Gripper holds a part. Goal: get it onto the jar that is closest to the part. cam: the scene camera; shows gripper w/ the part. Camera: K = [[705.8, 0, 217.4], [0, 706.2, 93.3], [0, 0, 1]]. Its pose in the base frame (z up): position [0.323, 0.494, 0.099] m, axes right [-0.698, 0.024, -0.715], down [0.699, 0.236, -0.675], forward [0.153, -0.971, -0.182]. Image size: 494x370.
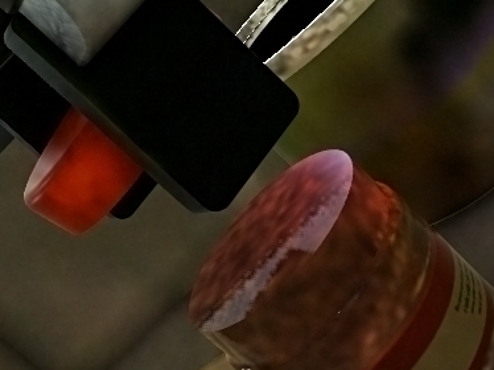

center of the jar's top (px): (266, 235)
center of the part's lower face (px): (145, 122)
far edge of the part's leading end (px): (130, 110)
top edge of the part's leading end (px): (217, 16)
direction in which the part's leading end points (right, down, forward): [0.80, 0.55, 0.24]
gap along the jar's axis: 0.0292 m
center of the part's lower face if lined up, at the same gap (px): (144, 124)
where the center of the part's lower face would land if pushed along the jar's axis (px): (267, 233)
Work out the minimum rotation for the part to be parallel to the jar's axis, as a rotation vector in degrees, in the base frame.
[5, -8, 0]
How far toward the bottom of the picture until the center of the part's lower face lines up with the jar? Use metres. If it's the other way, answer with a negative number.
0.0003
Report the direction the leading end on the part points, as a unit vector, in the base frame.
[-0.14, -0.08, -0.99]
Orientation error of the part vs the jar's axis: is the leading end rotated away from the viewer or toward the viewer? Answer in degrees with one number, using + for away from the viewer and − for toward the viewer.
2
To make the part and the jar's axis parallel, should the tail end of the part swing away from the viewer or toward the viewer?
away
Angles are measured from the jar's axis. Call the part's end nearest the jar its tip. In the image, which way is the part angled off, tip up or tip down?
Tip up
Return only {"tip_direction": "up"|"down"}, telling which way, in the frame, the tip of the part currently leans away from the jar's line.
{"tip_direction": "up"}
